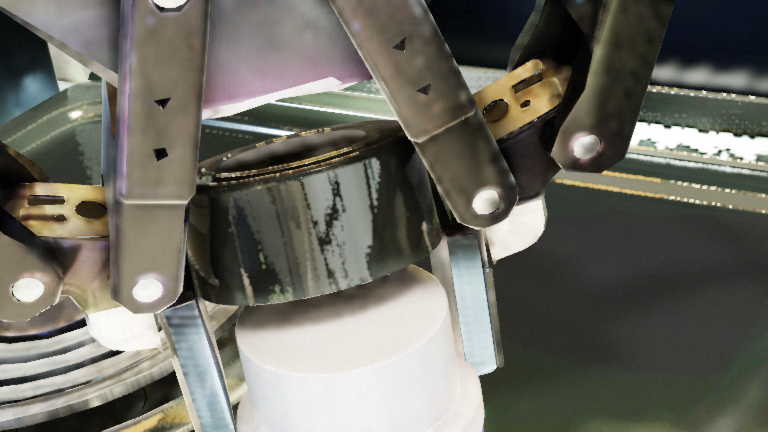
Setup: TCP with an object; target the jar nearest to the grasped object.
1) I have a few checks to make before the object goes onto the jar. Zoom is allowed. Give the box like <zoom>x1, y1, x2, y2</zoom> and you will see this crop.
<zoom>170, 2, 600, 432</zoom>
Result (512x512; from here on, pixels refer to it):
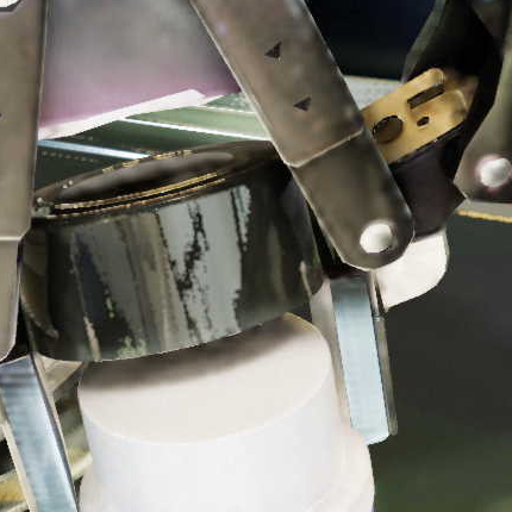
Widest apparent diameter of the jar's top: 255 px
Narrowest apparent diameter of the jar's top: 133 px
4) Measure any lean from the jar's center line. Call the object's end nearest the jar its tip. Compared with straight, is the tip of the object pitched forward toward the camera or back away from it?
The tip is pitched forward toward the camera.
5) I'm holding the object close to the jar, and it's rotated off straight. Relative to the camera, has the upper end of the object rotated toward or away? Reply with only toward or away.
away
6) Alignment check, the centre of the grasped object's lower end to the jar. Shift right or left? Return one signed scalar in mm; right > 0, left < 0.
1.8
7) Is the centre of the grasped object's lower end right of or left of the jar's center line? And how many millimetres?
Left, 1.8 mm
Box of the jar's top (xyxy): [77, 301, 329, 442]
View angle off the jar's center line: 59°
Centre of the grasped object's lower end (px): x=179, y=310
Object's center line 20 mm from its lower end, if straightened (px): x=154, y=191
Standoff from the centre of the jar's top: 7.9 mm
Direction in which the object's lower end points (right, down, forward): [0.22, 0.95, 0.21]
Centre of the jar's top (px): x=203, y=367
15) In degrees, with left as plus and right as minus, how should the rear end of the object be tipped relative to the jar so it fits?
-2°
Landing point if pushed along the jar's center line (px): x=188, y=355
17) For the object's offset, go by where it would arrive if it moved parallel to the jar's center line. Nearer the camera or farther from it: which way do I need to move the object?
Nearer the camera.
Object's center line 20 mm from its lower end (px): x=148, y=181
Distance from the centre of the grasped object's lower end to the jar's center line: 4.7 mm
